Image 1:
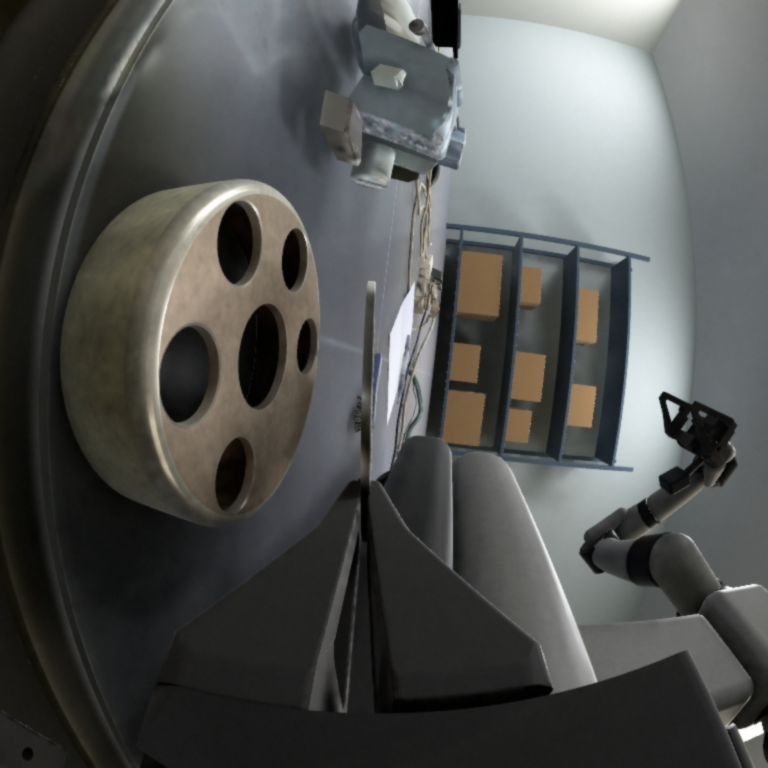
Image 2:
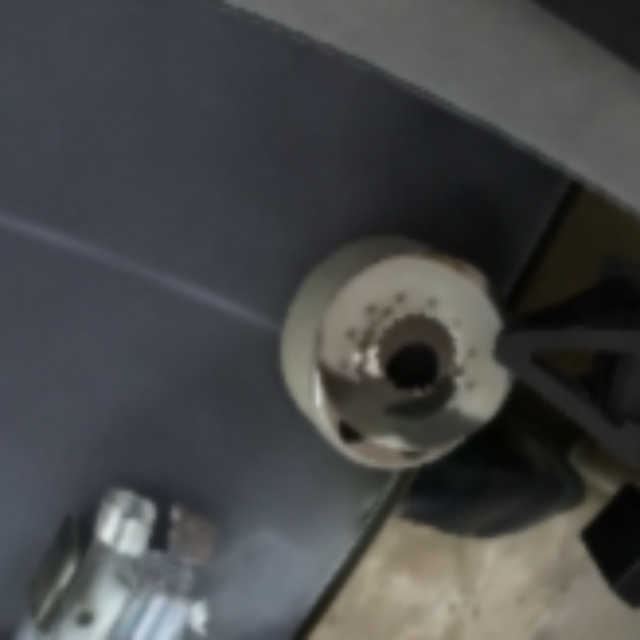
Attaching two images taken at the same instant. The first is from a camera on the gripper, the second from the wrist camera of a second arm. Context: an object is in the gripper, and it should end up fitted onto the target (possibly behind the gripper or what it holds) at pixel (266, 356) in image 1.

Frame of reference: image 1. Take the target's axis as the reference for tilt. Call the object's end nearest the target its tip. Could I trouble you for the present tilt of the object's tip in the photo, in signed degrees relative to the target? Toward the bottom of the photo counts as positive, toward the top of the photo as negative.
+6°
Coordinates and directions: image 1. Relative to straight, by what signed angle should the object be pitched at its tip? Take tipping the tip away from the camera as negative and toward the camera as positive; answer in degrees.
-10°
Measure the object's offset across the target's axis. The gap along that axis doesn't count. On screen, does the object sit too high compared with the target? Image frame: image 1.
No
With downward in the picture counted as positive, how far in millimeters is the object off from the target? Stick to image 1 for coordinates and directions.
+13.7 mm
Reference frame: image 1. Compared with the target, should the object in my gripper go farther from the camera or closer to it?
It should go closer to the camera.
